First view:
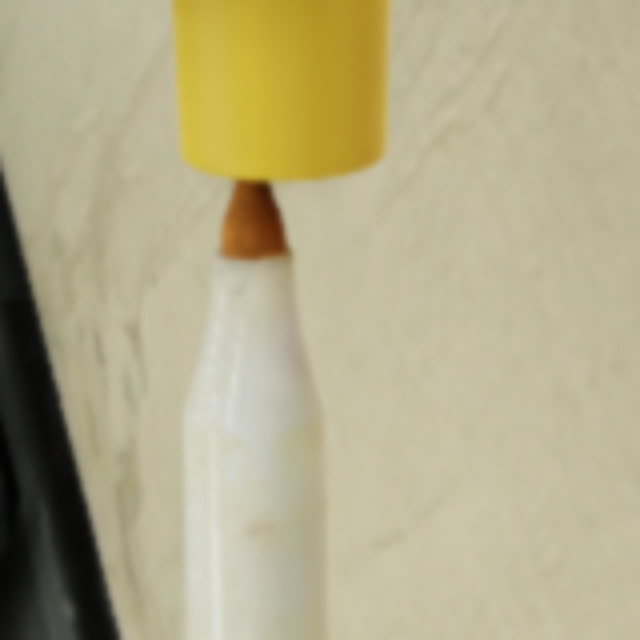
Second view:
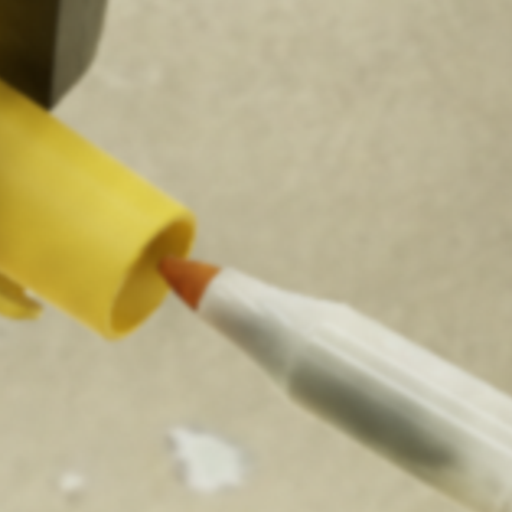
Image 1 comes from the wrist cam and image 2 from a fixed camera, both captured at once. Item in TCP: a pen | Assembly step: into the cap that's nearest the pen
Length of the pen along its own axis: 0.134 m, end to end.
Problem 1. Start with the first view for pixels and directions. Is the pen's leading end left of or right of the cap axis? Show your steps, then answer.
Leading end at (252, 165), cap at (283, 153)
Gap along the axis ≈ 0.4 mm
Pushed straight in, it lands at (252, 157)
Its miss has a component of 31.3 px left
Scale that way ≈ 19.15 px/mm
Offset = 31.3 / 19.15 = 1.6 mm
Final answer: Left

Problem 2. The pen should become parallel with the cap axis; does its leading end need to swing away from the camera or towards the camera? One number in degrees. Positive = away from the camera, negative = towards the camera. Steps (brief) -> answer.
Leading end at (252, 165)
20 mm back along its center line: (258, 525)
If it were straight, that would be at (262, 517)
The difference has a component of 8.1 px towards the camera
At about 7.27 px/mm, that's 8.1 / 7.27 = 1.1 mm
Its rear end leans asin(1.1 / 20) = 3° that way, so its leading end points away from the camera
Final answer: -3

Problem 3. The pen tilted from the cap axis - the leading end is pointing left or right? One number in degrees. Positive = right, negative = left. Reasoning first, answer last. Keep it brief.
Leading end at (252, 165)
20 mm back along its center line: (258, 525)
If it were straight, that would be at (262, 517)
The difference has a component of 4.6 px left
At about 17.83 px/mm, that's 4.6 / 17.83 = 0.3 mm
Its rear end leans asin(0.3 / 20) = 1° that way, so its leading end points right
Final answer: 1

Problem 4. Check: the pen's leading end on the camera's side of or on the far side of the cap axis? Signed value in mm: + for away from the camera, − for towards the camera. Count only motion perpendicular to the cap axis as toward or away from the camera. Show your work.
The first view: leading end at (252, 165), cap at (283, 153)
The second view: leading end at (160, 262), cap at (150, 276)
Let g be the gap along the axis, d the offset away from the first view's camera, and s the offset to the right in the first view
s ≈ -1.6 mm
In the first view it looks 0.6 mm out along the axis: 0.96 g - 0.26 d = 0.6
In the second view it looks -1.2 mm across the axis (down is positive): 0.93 d + 0.36 s = -1.2
Solving: g = 0.4 mm, d = -0.7 mm
Final answer: -0.7
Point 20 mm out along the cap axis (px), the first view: (291, 505)
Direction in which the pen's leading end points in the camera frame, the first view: [-0.01, -0.90, -0.43]
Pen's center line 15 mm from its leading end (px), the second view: (338, 366)
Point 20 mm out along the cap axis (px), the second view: (378, 429)
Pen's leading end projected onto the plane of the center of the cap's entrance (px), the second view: (155, 259)

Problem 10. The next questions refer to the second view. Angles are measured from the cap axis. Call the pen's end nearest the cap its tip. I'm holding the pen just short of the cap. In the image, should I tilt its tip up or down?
Up

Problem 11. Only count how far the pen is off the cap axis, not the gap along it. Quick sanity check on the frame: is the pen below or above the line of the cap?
Above

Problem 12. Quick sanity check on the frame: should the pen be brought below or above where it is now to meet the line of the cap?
Below
